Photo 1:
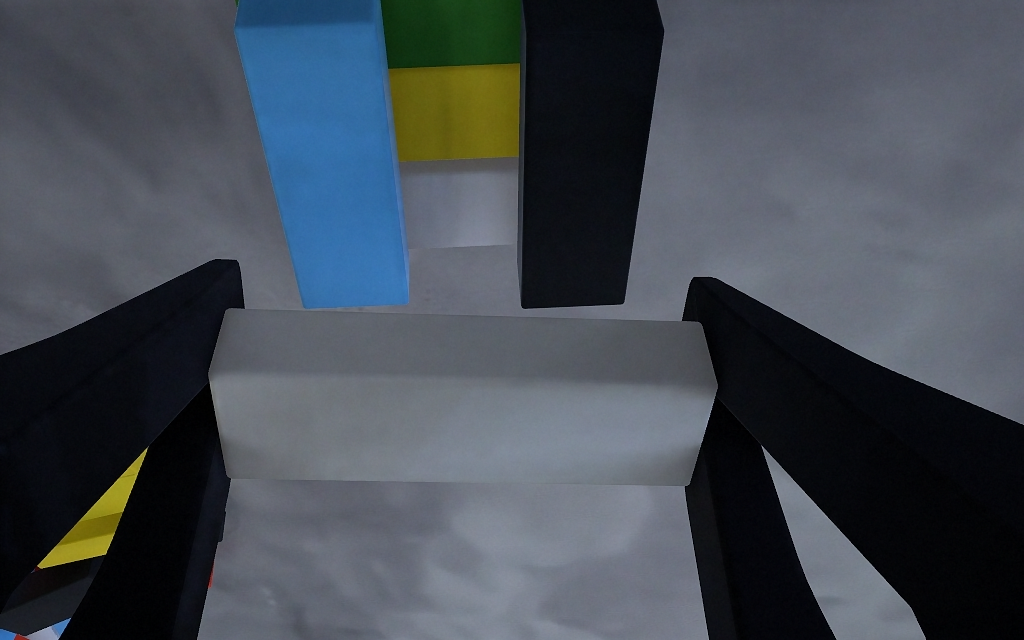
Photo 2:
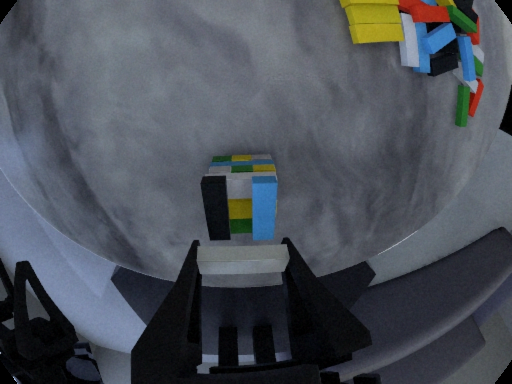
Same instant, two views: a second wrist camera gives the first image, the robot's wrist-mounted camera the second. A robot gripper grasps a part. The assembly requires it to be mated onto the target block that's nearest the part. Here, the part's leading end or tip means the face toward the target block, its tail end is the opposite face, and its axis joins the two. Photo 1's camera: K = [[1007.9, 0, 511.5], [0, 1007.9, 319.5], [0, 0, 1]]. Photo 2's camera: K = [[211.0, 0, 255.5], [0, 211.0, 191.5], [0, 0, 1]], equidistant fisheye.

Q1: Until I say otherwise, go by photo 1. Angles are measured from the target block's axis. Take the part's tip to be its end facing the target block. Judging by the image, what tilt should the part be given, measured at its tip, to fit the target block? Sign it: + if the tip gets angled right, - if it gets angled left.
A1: -2°
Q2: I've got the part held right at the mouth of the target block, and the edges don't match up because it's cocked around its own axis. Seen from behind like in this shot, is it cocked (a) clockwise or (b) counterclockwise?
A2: a
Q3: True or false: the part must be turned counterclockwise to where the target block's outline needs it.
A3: True
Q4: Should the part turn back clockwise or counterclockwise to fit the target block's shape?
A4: counterclockwise
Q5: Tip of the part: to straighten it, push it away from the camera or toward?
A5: Toward
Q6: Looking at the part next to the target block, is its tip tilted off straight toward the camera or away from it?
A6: Its tip is tilted off away from the camera.
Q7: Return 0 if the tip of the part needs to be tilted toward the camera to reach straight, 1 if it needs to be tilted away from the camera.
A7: 0
